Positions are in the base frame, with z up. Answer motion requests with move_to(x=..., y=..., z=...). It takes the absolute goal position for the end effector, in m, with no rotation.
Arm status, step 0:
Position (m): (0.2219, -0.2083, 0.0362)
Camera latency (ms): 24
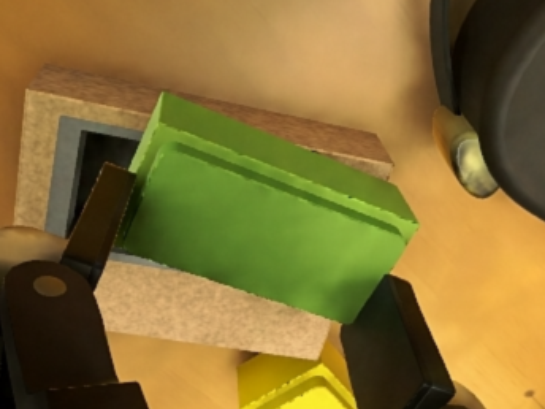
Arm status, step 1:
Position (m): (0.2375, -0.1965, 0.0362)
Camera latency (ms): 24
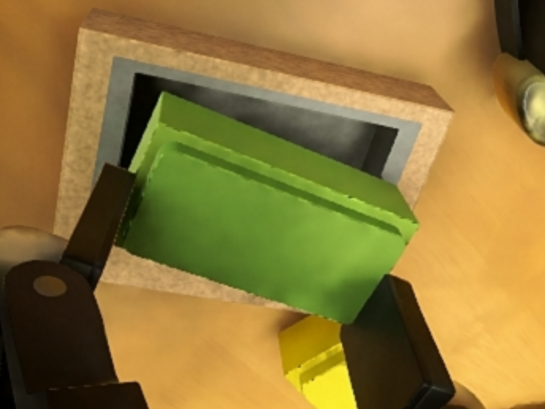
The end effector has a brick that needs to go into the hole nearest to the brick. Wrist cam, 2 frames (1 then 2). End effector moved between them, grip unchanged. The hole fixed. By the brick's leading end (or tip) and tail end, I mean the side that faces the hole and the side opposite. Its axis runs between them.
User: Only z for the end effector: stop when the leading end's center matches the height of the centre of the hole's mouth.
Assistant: move_to(x=0.2375, y=-0.1965, z=0.0334)
